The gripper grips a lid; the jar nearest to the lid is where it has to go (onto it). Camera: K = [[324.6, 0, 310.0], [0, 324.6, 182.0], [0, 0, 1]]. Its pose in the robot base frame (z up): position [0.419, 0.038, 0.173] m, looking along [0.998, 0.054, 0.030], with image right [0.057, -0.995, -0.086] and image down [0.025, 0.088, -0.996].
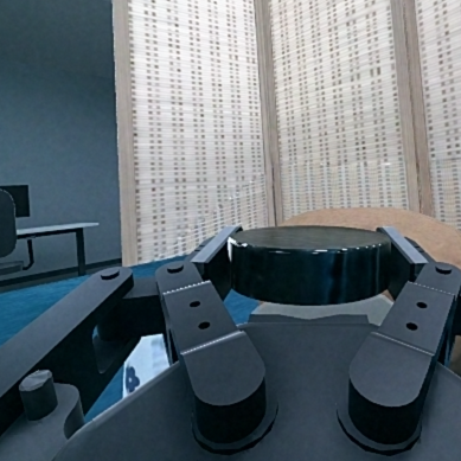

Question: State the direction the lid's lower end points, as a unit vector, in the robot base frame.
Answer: [0.01, 0.09, -1.00]

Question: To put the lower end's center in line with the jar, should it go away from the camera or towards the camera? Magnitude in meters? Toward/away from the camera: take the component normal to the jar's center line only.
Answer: towards, 0.0030 m

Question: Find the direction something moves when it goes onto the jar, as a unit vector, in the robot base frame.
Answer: [0.00, 0.00, -1.00]

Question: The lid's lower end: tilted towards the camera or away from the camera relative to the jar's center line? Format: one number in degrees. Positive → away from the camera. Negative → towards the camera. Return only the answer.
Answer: 1

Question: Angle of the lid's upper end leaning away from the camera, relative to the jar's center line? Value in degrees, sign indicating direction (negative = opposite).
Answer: -1

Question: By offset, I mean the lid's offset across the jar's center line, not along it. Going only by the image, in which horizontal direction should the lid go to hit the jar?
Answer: Rightward

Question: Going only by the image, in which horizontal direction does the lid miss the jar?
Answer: Leftward

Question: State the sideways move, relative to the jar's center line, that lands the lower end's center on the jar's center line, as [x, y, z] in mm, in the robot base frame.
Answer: [-2.7, -4.0, 0.0]

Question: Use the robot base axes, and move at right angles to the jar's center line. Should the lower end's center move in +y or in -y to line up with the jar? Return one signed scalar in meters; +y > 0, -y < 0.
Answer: -0.0040
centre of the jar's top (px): (321, 307)
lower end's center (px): (309, 277)
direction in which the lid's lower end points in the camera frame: [-0.01, 1.00, -0.01]
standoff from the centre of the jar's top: 0.0118 m
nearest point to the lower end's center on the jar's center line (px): (318, 278)
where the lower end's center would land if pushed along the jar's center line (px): (311, 306)
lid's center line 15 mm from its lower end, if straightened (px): (306, 240)
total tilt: 5 degrees
